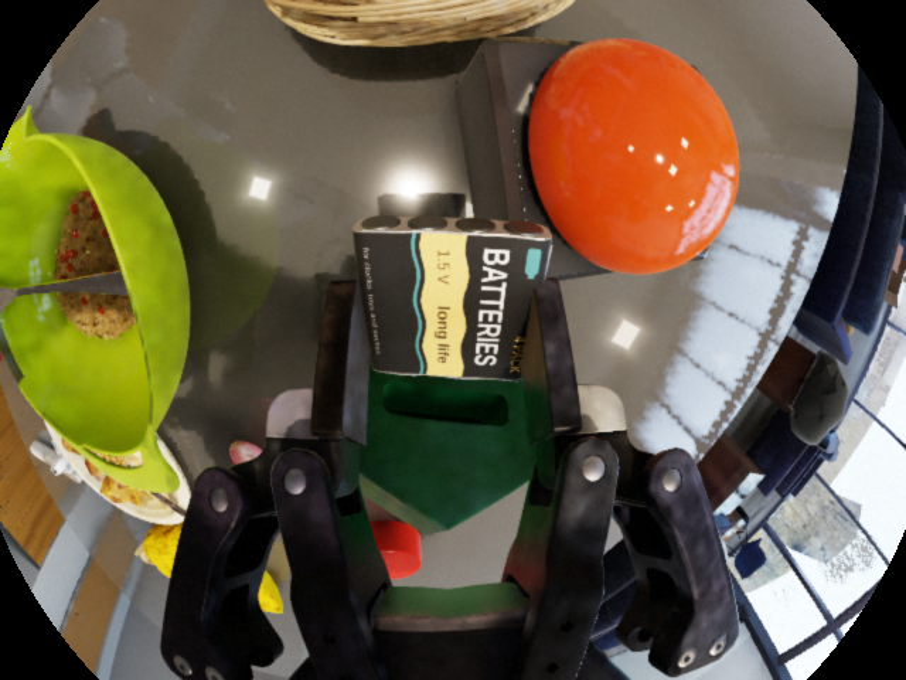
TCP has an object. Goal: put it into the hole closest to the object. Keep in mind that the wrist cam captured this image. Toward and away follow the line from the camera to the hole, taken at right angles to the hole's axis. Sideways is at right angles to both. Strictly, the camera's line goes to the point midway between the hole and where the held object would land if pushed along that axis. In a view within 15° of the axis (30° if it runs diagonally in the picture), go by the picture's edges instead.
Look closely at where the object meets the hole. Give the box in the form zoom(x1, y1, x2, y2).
zoom(250, 170, 560, 480)
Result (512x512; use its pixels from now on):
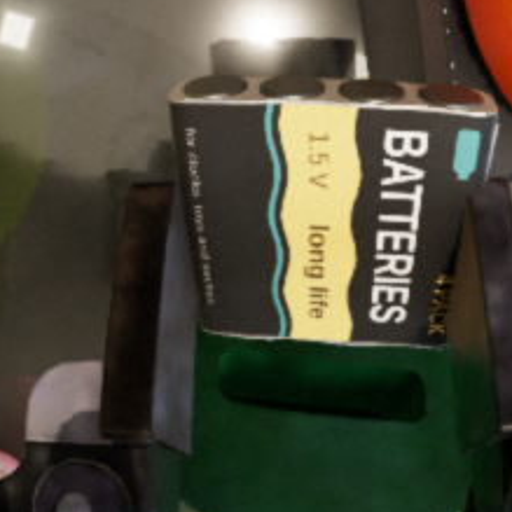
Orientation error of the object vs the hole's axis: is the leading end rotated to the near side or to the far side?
near side
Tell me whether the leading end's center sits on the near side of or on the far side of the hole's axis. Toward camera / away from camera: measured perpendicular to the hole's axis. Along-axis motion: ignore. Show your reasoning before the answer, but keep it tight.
Leading end at [326, 324], hole at [326, 386]
Gap along the axis ≈ 25.5 mm
Pushed straight in, it lands at [294, 383]
Its miss has a component of 13.2 px to the near side
Scale that way ≈ 4.05 px/mm
Offset = 13.2 / 4.05 = 3.3 mm
Final answer: near side
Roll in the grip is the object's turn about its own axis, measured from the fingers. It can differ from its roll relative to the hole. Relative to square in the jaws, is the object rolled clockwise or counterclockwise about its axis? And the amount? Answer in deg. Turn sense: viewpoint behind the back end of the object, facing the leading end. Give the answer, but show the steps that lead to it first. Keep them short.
Across its leading end, its midline runs from [202, 315] to [452, 330]
Square in the fingers, that would run from [200, 323] to [450, 322]
So it's rolled about 5° clockwise
Final answer: 5° clockwise
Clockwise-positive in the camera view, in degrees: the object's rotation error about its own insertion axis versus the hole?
6°
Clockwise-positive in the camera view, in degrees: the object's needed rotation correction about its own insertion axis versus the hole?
-6°
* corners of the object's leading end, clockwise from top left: [209, 296], [449, 310], [455, 353], [195, 337]
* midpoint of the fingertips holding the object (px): [326, 195]
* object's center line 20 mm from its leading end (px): [328, 228]
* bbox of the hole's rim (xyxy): [215, 345, 427, 424]
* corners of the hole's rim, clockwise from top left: [221, 345], [423, 371], [427, 424], [215, 401]
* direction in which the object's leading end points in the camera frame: [-0.02, 0.79, 0.61]
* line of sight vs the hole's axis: 29°
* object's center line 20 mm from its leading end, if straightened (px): [362, 256]
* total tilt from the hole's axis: 22°
